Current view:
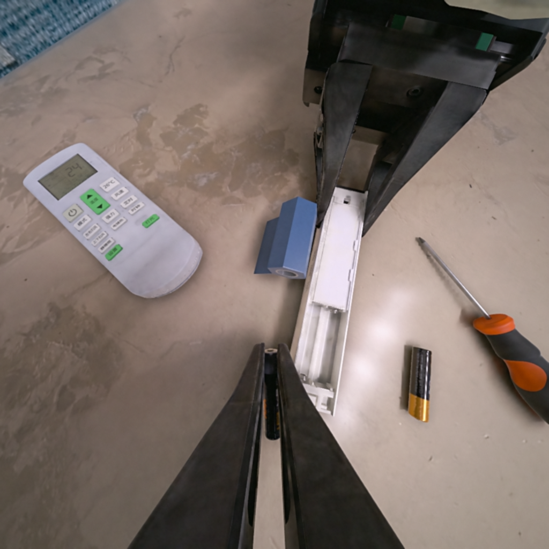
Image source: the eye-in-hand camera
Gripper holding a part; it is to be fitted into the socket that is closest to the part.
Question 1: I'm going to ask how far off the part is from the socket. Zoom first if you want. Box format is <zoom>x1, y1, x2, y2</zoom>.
<zoom>190, 210, 410, 430</zoom>
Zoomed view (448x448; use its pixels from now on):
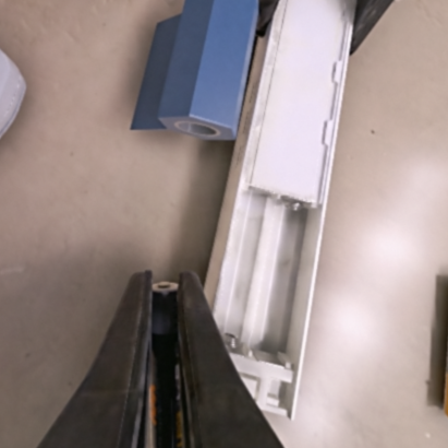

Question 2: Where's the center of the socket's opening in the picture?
(197, 129)

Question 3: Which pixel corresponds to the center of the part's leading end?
(164, 283)

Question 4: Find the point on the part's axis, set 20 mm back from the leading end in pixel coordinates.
(166, 357)

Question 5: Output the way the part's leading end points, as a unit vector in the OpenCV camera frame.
[-0.04, -0.98, 0.20]

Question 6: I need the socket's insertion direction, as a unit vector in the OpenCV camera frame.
[0.22, -0.95, 0.22]

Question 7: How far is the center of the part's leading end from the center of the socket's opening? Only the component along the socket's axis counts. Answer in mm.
47.2 mm

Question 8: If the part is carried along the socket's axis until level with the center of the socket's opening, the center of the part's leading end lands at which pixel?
(195, 132)

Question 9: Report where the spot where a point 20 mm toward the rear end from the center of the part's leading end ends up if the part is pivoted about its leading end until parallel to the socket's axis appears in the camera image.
(148, 356)

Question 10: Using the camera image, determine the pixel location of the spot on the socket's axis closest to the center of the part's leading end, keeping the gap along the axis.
(164, 286)

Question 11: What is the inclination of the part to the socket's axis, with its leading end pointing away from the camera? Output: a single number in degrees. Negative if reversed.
-2

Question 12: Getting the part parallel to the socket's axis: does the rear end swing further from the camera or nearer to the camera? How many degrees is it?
2 degrees nearer

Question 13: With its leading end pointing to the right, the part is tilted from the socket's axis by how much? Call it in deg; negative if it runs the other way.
-15

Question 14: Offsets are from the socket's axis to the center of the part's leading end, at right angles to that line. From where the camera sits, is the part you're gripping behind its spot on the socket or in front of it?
Behind

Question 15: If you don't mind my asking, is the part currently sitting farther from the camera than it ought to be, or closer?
farther

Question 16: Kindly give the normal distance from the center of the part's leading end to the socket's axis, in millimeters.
4.9
